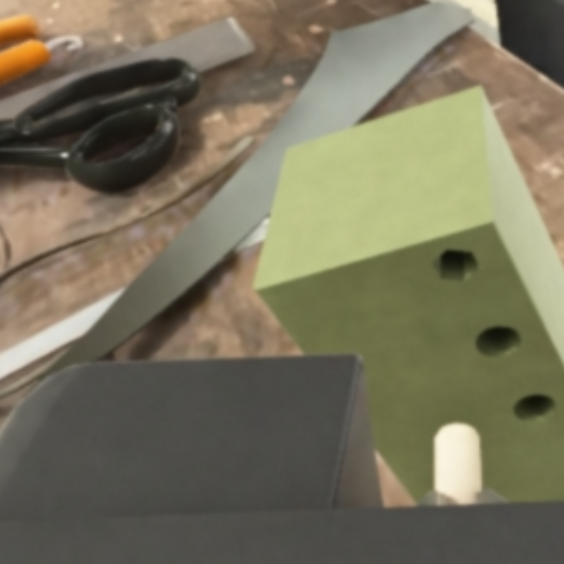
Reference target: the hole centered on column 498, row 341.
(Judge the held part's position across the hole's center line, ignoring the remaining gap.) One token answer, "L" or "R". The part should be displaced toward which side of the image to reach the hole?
R
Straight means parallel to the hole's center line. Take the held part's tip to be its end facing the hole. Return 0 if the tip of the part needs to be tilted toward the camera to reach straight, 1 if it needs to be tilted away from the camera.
1
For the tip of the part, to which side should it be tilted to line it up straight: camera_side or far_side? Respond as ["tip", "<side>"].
["tip", "far_side"]
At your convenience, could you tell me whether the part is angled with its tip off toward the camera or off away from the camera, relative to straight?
Toward
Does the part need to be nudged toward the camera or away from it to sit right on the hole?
Toward it
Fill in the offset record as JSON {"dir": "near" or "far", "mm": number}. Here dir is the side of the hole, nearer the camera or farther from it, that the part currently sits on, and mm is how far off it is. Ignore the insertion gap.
{"dir": "far", "mm": 5}
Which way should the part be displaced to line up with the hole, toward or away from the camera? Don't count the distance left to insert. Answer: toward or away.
toward
